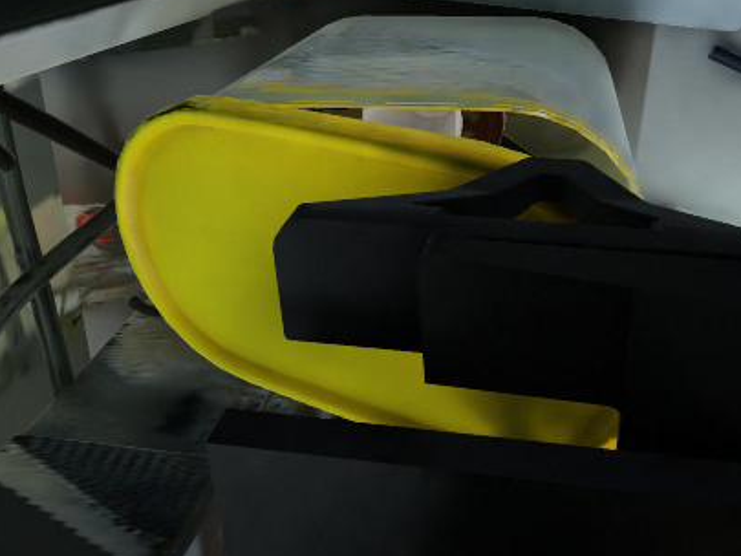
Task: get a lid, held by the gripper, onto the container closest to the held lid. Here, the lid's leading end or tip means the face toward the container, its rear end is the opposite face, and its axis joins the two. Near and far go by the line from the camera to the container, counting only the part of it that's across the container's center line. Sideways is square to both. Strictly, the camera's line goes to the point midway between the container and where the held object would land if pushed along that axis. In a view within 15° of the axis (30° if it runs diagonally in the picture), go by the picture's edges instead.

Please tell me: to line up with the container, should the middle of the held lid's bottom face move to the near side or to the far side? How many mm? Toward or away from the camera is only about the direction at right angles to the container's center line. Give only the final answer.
far side, 4.6 mm

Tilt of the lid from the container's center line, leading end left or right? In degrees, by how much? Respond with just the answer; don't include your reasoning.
right, 18 degrees

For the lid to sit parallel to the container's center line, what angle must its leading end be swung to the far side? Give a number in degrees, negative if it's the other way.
10

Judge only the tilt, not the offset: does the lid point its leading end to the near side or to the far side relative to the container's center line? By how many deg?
near side, 10 degrees

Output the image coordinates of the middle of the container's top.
(381,232)

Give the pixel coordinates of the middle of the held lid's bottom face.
(360,271)

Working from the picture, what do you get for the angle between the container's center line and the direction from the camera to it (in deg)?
30 degrees

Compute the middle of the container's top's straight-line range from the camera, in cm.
25.5 cm

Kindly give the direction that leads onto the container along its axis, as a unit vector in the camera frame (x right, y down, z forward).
[0.14, -0.43, 0.89]

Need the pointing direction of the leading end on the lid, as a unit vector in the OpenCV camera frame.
[0.47, -0.40, 0.79]

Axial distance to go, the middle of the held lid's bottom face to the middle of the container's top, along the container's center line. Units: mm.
32.4 mm

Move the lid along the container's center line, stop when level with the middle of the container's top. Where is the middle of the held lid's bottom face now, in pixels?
(386,219)
